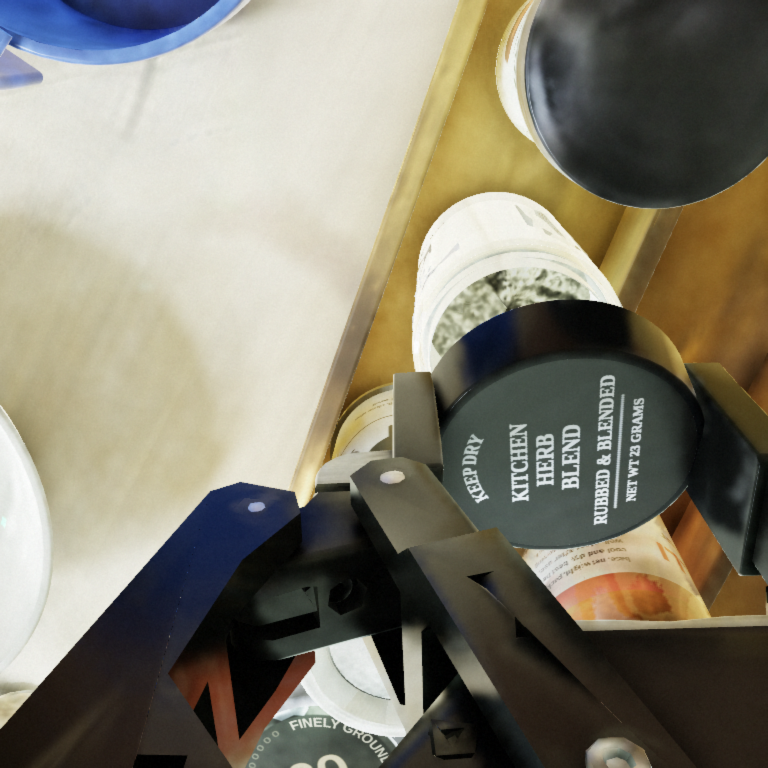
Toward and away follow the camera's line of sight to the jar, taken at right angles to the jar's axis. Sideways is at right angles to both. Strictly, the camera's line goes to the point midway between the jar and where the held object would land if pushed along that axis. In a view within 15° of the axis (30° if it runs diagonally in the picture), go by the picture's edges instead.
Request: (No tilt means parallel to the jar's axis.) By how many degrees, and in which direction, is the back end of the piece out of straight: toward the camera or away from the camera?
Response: 21°, away from the camera
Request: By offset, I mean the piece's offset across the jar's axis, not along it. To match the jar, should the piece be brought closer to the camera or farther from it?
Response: Closer
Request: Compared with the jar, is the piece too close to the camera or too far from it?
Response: Too far
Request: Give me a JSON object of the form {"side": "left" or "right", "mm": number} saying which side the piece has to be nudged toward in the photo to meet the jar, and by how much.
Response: {"side": "left", "mm": 2.4}
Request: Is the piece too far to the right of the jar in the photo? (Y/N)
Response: Y
